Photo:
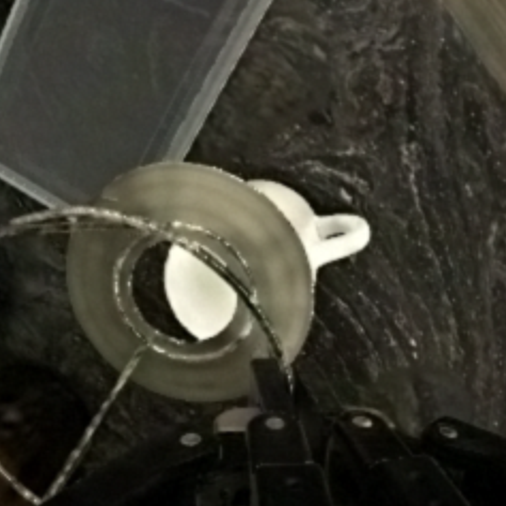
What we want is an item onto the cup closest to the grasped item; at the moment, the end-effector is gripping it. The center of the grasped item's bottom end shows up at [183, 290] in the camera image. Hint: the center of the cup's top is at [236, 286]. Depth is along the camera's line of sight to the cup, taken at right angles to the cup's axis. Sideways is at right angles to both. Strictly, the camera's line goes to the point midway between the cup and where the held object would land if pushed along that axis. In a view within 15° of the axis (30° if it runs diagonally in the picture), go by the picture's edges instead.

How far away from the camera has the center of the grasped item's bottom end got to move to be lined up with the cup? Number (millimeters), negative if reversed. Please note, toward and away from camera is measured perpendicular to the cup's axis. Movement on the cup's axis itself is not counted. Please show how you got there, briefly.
Leading end at [183, 290], cup at [236, 286]
Gap along the axis ≈ 77.7 mm
Pushed straight on, it lands at [226, 228]
Its miss has a component of 44.8 px closer to the camera
Scale that way ≈ 1.81 px/mm
Offset = 44.8 / 1.81 = 24.8 mm
Answer: 24.8
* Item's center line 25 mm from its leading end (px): [162, 318]
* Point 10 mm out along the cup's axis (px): [232, 294]
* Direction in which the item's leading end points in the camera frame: [0.30, -0.43, 0.85]
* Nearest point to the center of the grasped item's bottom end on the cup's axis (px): [197, 361]
